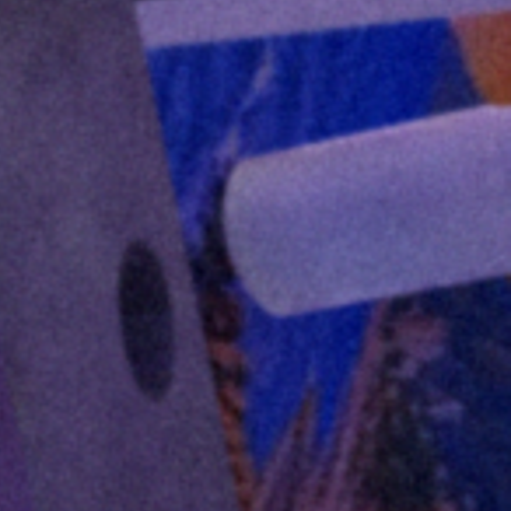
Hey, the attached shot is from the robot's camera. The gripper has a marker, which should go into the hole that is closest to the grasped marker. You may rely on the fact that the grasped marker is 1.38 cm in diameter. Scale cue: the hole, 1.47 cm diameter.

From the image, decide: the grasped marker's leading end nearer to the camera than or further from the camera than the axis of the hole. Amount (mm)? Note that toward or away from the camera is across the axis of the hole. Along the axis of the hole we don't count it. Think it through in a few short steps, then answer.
Leading end at (250, 240), hole at (147, 320)
Gap along the axis ≈ 12.2 mm
Pushed straight in, it lands at (115, 254)
Its miss has a component of 24.1 px nearer to the camera
Scale that way ≈ 3.67 px/mm
Offset = 24.1 / 3.67 = 6.6 mm
Answer: 6.6 mm nearer
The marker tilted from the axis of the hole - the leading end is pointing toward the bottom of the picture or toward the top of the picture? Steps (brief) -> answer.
Leading end at (250, 240)
10 mm back along its center line: (361, 216)
If it were straight, that would be at (367, 228)
The difference has a component of 12.0 px toward the top of the picture
At about 11.83 px/mm, that's 12.0 / 11.83 = 1.0 mm
Its rear end leans asin(1.0 / 10) = 6° that way, so its leading end points toward the bottom of the picture
Answer: Down
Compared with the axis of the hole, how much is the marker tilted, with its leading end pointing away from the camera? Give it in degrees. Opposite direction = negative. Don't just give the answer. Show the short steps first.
Leading end at (250, 240)
10 mm back along its center line: (361, 216)
If it were straight, that would be at (367, 228)
The difference has a component of 3.1 px nearer to the camera
At about 3.09 px/mm, that's 3.1 / 3.09 = 1.0 mm
Its rear end leans asin(1.0 / 10) = 6° that way, so its leading end points further from the camera
Answer: 6
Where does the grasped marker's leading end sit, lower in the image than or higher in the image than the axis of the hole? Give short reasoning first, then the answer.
Leading end at (250, 240), hole at (147, 320)
Gap along the axis ≈ 12.2 mm
Pushed straight in, it lands at (115, 254)
Its miss has a component of 68.4 px toward the top of the picture
Scale that way ≈ 11.2 px/mm
Offset = 68.4 / 11.2 = 6.1 mm
Answer: Higher
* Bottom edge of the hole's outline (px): (157, 403)
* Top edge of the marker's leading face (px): (233, 162)
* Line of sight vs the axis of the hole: 72 degrees
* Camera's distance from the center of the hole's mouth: 28.0 cm
